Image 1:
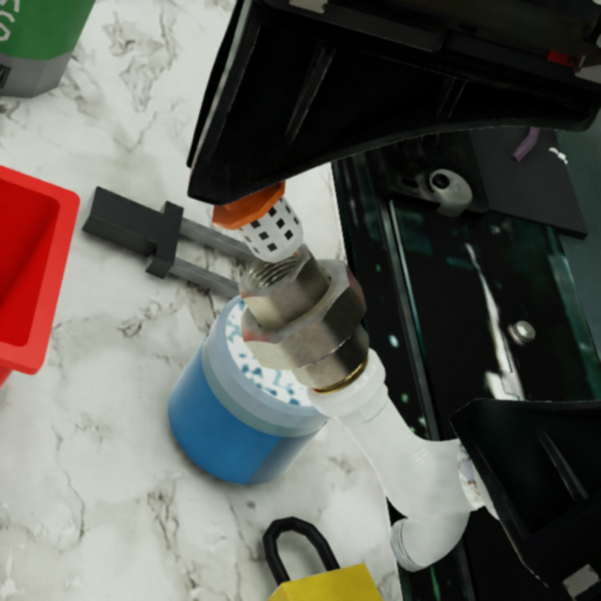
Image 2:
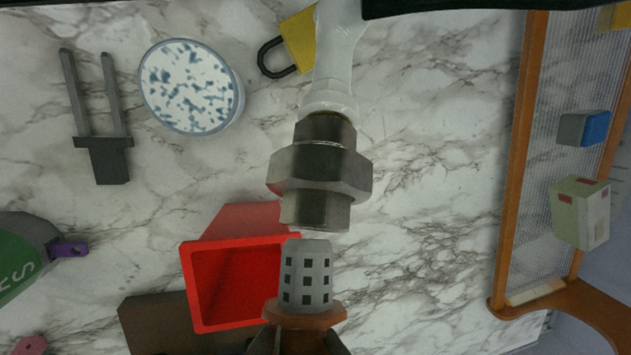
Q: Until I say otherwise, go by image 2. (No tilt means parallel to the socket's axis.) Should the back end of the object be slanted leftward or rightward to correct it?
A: It should be slanted leftward.
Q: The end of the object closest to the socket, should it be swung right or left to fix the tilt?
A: It should be swung right.
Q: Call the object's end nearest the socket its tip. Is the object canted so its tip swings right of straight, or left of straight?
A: Left
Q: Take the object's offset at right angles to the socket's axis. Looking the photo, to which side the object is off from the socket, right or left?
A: Left
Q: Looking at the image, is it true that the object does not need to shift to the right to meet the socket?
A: No
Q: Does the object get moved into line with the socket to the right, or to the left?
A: right
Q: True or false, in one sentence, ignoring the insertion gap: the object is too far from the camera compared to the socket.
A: False, it is not too far from the camera.
